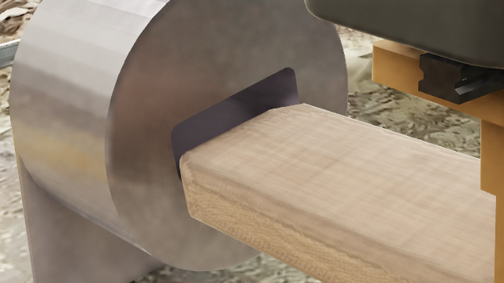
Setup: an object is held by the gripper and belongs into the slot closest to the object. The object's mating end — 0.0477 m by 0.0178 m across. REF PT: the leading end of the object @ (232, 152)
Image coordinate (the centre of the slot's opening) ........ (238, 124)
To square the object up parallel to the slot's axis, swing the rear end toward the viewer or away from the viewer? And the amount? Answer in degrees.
1 degree away
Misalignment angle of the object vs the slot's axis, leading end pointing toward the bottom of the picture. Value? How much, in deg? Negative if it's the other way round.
1
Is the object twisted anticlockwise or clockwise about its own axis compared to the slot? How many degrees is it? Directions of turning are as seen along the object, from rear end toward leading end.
1 degree clockwise
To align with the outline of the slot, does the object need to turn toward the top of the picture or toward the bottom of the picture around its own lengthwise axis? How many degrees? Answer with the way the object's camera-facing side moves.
1 degree down
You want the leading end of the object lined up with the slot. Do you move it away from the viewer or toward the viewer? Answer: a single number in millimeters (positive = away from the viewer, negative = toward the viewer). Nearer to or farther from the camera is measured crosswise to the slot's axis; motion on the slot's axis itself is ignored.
7.5
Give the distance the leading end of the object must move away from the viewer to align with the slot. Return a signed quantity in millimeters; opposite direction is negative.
7.5
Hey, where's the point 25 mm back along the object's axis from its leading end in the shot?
(289, 174)
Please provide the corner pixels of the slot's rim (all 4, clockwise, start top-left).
(167, 128), (293, 63), (302, 119), (181, 187)
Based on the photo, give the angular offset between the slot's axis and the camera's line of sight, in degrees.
42
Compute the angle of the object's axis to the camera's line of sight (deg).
42
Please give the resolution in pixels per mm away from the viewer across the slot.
2.5
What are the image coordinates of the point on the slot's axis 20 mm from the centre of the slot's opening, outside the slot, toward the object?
(282, 140)
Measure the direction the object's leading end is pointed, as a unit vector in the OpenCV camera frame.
[-0.63, -0.23, 0.74]
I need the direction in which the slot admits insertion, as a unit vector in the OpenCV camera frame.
[-0.64, -0.24, 0.73]
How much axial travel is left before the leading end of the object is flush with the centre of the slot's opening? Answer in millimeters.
10.1 mm
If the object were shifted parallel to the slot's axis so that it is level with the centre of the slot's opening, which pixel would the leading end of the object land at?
(211, 143)
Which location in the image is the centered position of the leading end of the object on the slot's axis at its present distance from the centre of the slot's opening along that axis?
(260, 132)
